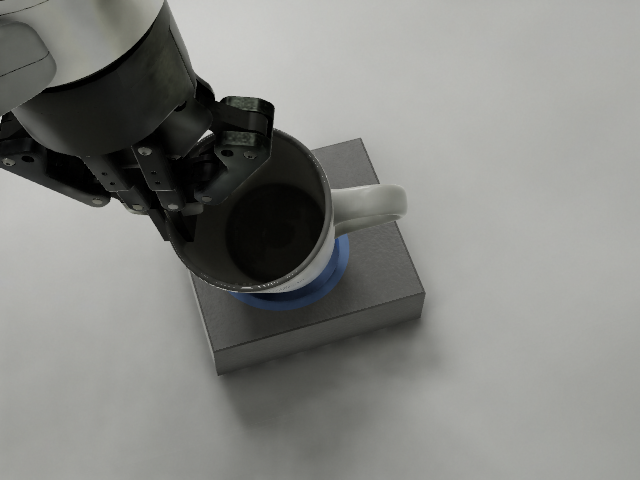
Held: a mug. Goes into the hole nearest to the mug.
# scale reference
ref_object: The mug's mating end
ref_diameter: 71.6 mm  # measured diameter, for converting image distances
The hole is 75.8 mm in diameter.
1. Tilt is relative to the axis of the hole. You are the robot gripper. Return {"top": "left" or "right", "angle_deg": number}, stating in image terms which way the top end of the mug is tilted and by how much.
{"top": "left", "angle_deg": 7}
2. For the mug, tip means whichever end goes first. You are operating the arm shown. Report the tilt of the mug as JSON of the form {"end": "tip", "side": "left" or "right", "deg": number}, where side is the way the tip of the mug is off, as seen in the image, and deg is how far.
{"end": "tip", "side": "right", "deg": 7}
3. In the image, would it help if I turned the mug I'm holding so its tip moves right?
No
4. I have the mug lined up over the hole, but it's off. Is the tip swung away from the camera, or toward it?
Away from the camera.
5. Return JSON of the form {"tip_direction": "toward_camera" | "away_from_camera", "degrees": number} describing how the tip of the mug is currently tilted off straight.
{"tip_direction": "away_from_camera", "degrees": 24}
